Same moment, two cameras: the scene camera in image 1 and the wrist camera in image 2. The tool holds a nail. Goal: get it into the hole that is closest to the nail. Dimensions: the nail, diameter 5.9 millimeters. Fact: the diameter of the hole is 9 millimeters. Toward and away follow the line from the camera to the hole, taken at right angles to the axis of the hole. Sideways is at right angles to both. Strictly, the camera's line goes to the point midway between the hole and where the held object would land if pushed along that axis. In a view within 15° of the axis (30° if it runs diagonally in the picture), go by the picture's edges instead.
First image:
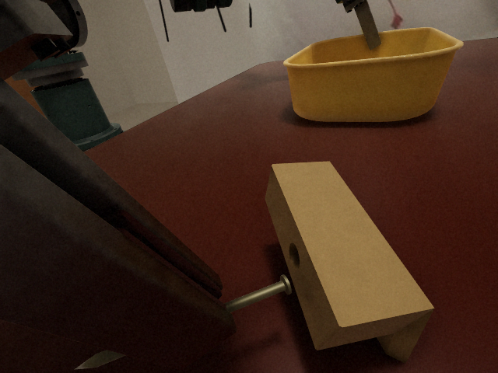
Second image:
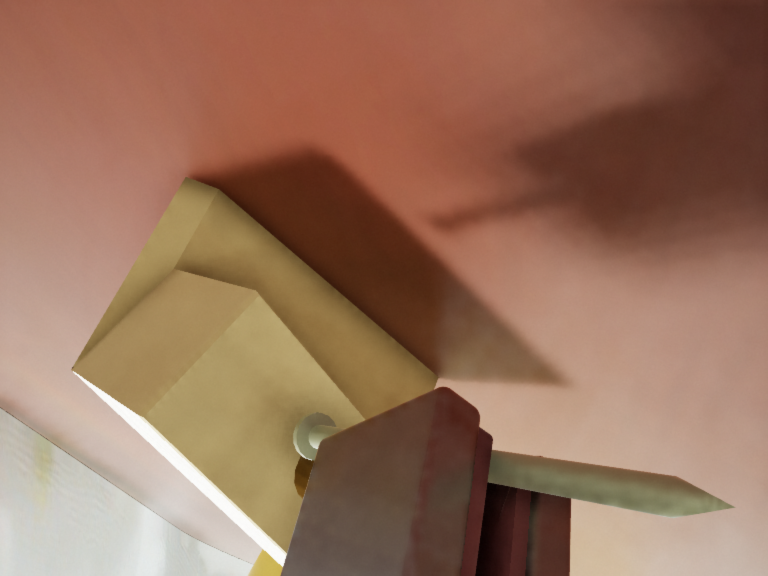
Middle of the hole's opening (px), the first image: (294, 256)
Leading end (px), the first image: (287, 283)
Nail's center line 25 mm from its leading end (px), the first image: (210, 314)
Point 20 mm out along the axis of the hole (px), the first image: (236, 263)
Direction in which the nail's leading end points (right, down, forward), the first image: [0.93, -0.25, 0.26]
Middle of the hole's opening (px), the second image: (323, 471)
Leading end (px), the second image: (314, 436)
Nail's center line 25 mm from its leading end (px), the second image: (429, 455)
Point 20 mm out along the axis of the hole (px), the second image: (414, 522)
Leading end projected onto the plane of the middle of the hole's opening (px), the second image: (294, 426)
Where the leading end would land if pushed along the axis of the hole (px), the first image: (301, 281)

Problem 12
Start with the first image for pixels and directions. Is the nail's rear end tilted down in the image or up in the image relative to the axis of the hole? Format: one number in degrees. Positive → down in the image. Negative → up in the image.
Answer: 11

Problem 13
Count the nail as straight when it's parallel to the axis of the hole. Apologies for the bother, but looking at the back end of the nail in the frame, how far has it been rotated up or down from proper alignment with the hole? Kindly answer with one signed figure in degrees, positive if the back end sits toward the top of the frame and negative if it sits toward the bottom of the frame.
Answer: -11°

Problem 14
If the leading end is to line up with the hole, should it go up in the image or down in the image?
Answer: Up

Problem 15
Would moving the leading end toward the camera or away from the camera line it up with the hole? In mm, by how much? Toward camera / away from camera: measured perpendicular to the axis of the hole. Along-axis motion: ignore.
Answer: Away, 2.5 mm

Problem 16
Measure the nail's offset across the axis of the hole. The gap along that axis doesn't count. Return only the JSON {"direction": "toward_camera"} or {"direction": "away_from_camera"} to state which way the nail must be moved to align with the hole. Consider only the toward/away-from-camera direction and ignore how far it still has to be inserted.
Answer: {"direction": "away_from_camera"}
